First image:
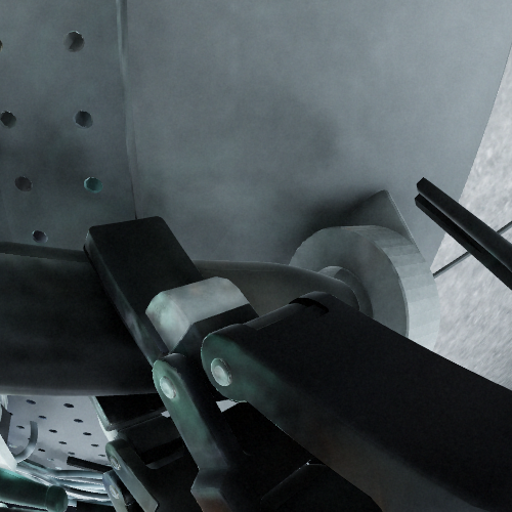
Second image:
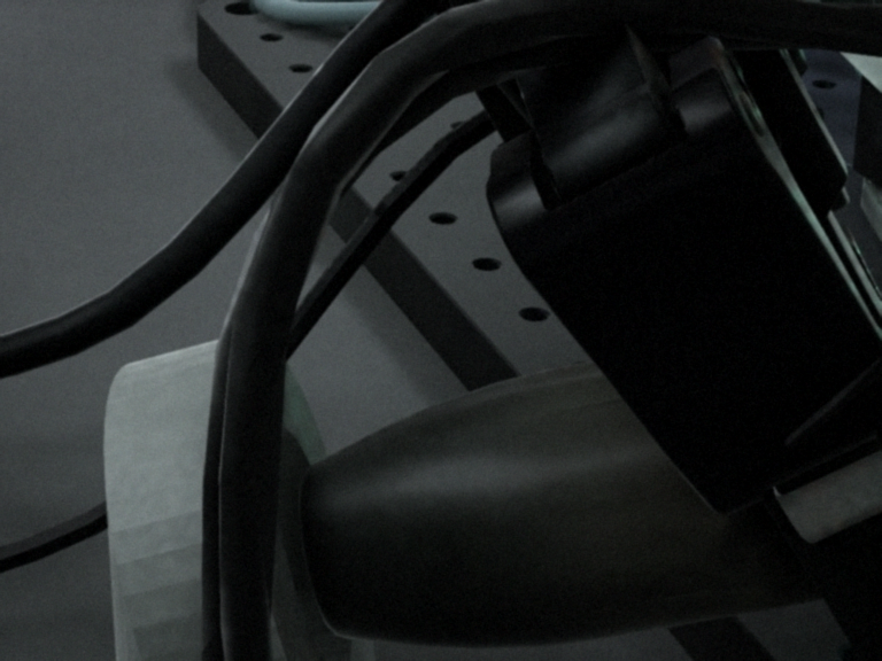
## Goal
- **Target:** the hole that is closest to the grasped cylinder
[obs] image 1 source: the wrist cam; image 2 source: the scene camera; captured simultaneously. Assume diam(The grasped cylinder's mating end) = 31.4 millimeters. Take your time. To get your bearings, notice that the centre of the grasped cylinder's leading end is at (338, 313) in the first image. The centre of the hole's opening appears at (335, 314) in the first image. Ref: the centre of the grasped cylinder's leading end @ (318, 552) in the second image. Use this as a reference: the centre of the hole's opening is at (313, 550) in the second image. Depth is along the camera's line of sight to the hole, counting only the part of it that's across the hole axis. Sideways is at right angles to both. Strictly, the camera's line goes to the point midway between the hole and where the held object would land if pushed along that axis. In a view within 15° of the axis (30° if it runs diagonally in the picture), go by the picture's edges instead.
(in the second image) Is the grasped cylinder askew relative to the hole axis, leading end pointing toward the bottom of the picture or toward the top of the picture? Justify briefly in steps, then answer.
Leading end at (318, 552)
50 mm back along its center line: (658, 488)
If it were straight, that would be at (654, 467)
The difference has a component of 21.3 px toward the bottom of the picture
At about 7.08 px/mm, that's 21.3 / 7.08 = 3.0 mm
Its back end leans asin(3.0 / 50) = 3° that way, so its leading end points toward the top of the picture
=> up
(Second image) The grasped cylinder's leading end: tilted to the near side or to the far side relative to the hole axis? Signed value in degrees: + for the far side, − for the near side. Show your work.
If it were straight, the grasped cylinder would be seen about 78° from end-on
It's seen about 78° from end-on
Its back end leans 78 - 78 = 0°
=> 0
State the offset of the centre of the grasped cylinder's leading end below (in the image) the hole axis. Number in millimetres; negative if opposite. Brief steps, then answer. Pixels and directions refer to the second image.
Leading end at (318, 552), hole at (313, 550)
Gap along the axis ≈ 1.2 mm
Pushed straight in, it lands at (310, 554)
Its miss has a component of 3.2 px toward the bottom of the picture
Scale that way ≈ 6.9 px/mm
Offset = 3.2 / 6.9 = 0.5 mm
=> 0.5
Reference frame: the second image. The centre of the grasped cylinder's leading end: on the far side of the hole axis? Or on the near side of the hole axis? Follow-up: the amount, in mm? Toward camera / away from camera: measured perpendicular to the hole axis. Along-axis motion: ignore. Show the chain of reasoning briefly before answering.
The second image: leading end at (318, 552), hole at (313, 550)
The first image: leading end at (338, 313), hole at (335, 314)
Let g be the gap along the axis, d the offset away from the second image's camera, and s the offset downward in the second image
s ≈ 0.5 mm
In the second image it looks 0.7 mm out along the axis: 0.98 g + 0.2 d = 0.7
In the first image it looks -0.9 mm out along the axis: 0.72 g + 0.69 d - 0.03 s = -0.9
Solving: g = 1.2 mm, d = -2.6 mm
=> 2.6 mm to the near side
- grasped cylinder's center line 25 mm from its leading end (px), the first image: (283, 318)
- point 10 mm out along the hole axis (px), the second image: (378, 533)
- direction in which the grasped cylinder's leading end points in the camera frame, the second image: [-0.97, 0.20, 0.13]
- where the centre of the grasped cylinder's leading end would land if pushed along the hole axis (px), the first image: (340, 312)
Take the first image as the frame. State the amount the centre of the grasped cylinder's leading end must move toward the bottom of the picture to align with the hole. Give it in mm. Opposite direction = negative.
0.4
